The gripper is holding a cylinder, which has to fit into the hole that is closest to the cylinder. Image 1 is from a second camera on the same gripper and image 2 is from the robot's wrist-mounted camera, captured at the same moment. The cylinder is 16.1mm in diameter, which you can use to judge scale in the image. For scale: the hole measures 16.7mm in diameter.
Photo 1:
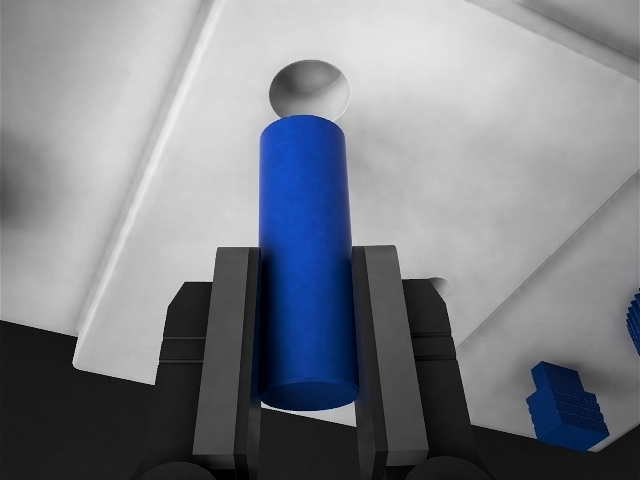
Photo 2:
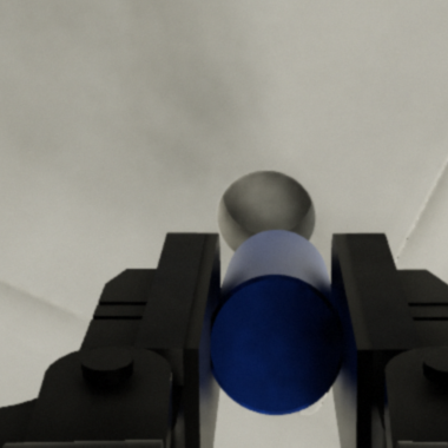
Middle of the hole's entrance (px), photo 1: (309, 95)
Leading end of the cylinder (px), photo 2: (277, 280)
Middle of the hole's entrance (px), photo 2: (266, 217)
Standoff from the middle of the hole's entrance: 19.4 mm
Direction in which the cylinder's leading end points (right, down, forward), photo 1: [-0.03, -0.87, 0.49]

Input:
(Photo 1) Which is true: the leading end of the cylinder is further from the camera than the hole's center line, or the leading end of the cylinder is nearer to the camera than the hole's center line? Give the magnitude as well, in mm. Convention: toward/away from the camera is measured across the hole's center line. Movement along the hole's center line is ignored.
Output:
Nearer, 3.5 mm

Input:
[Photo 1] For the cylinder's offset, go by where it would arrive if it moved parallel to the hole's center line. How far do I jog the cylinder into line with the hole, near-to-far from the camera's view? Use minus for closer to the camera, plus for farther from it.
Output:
+3.5 mm
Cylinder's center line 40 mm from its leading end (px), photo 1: (307, 340)

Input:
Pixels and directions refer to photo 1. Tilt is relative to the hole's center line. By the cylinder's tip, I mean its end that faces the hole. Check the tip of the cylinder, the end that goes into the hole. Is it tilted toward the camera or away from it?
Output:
Toward the camera

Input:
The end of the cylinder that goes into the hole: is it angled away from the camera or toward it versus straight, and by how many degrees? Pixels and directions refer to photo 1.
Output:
Toward the camera, 14°
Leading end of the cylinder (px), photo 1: (302, 140)
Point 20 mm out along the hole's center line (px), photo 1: (314, 156)
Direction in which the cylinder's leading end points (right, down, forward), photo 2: [0.03, 0.07, 1.00]
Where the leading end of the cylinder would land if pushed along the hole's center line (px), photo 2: (278, 236)

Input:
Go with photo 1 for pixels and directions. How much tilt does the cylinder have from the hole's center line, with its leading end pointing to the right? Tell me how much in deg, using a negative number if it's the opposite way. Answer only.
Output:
1

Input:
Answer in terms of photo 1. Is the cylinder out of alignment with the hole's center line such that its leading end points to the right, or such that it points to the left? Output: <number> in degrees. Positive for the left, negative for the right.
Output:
-1
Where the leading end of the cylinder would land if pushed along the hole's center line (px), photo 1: (299, 81)

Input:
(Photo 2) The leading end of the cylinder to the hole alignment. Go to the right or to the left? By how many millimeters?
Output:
Left, 2.4 mm

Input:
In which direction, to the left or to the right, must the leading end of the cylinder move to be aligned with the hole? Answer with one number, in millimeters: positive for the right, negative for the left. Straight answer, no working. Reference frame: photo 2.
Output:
-2.4

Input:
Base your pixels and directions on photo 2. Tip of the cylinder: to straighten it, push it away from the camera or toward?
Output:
Toward

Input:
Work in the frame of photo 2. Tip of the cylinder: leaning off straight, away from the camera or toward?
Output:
Away
